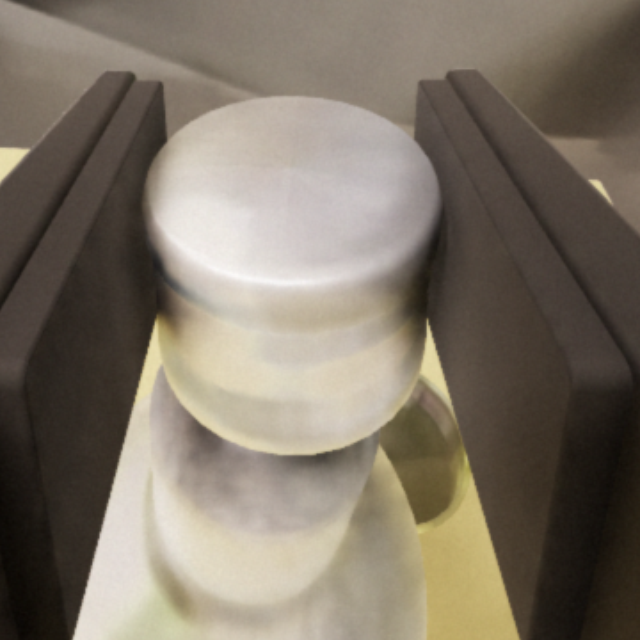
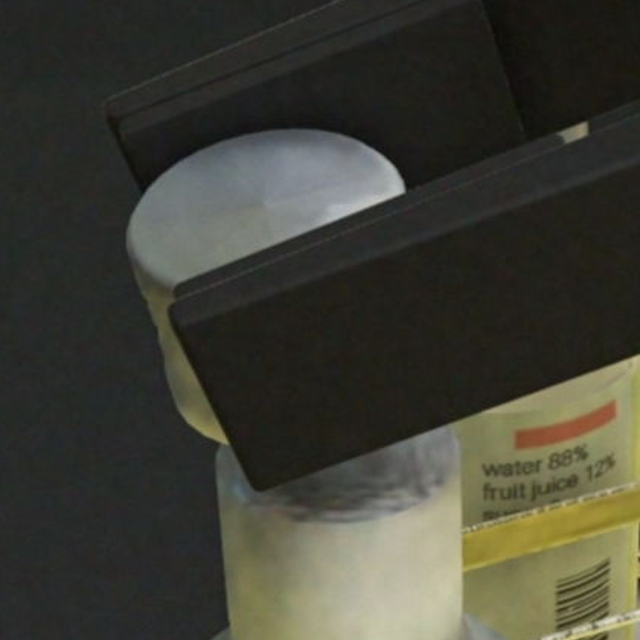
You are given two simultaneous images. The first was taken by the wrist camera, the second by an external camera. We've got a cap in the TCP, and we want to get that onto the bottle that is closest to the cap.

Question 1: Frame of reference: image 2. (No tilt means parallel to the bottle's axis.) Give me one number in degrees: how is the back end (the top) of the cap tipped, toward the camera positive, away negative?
+8°
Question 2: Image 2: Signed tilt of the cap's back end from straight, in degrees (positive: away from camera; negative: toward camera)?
-8°
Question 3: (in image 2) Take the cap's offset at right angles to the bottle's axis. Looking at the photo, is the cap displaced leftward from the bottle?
Yes
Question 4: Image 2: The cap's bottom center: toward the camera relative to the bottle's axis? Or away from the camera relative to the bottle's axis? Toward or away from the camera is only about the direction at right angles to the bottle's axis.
Away
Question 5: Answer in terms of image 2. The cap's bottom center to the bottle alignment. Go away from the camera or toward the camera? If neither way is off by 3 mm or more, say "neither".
neither
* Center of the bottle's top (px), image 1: x=266, y=402
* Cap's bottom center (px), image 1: x=290, y=330
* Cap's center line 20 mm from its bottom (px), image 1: x=291, y=187
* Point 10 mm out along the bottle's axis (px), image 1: x=273, y=358
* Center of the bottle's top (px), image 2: x=338, y=456
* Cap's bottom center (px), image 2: x=305, y=368
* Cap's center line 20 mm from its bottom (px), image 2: x=268, y=222
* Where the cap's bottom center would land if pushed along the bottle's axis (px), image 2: x=310, y=451
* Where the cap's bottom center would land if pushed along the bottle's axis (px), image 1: x=281, y=379
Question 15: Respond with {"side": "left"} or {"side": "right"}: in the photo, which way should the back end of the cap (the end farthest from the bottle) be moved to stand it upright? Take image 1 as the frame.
{"side": "right"}
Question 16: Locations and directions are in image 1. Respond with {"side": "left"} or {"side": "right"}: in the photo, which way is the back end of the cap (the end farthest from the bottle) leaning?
{"side": "left"}
